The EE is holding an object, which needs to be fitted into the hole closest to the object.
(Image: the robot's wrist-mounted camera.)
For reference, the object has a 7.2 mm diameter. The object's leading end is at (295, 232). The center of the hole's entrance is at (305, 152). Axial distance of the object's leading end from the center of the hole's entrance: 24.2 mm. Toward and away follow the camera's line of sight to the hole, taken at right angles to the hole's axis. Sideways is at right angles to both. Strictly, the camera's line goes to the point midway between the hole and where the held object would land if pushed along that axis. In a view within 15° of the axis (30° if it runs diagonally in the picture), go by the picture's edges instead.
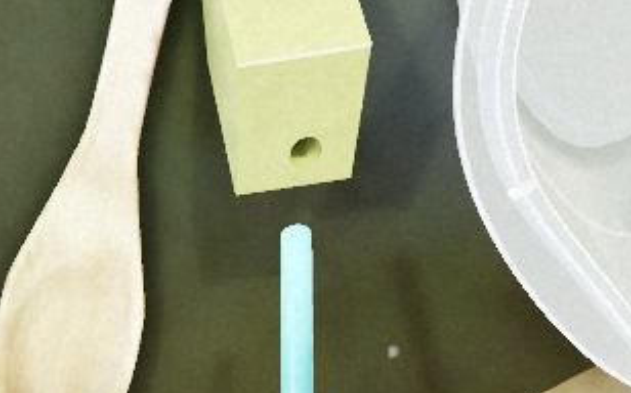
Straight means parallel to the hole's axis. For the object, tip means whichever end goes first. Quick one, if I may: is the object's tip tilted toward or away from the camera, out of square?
Toward
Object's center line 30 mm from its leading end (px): (296, 353)
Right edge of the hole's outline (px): (321, 145)
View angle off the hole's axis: 39.2°
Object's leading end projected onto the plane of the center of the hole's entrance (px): (278, 159)
